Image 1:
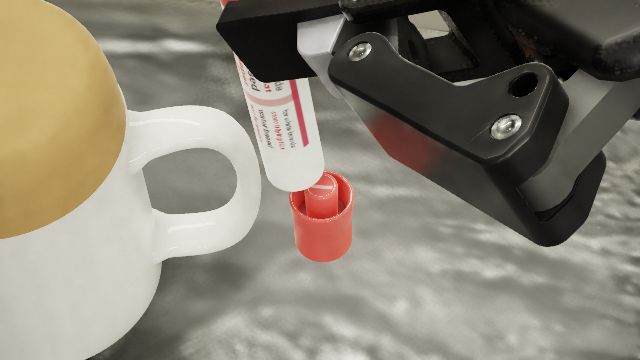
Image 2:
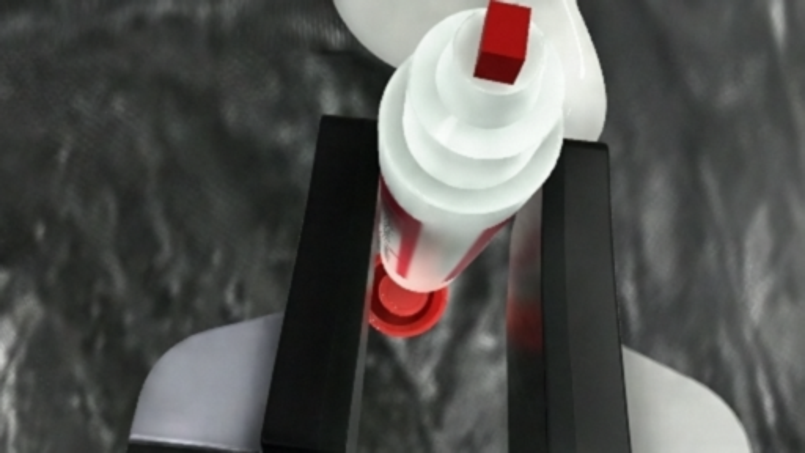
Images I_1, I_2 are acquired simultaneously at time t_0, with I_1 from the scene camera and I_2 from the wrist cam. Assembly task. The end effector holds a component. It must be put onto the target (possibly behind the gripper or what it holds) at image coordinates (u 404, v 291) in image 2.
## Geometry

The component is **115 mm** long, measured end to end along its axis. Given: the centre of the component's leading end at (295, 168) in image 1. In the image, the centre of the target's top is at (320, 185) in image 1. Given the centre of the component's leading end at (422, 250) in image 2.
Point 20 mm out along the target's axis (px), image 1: (318, 142)
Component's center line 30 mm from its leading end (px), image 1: (280, 104)
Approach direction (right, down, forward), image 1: [0.03, 0.60, 0.80]
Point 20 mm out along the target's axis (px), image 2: (413, 292)
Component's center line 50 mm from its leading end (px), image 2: (440, 205)
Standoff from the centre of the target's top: 1.3 mm
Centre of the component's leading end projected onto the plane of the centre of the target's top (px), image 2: (422, 250)
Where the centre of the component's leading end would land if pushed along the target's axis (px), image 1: (295, 171)
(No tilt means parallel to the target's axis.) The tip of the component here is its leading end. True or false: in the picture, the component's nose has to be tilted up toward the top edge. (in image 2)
True
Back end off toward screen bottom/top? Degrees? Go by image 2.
Toward screen top, 5°
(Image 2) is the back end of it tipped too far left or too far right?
left
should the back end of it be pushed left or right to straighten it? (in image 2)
right
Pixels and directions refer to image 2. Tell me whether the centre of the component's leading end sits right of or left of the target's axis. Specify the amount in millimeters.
Right, 3.5 mm
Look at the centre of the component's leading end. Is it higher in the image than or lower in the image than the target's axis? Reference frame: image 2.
Higher
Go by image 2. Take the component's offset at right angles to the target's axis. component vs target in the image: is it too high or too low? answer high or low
high
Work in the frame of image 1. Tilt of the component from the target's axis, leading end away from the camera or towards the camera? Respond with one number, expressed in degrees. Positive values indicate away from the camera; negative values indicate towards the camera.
1
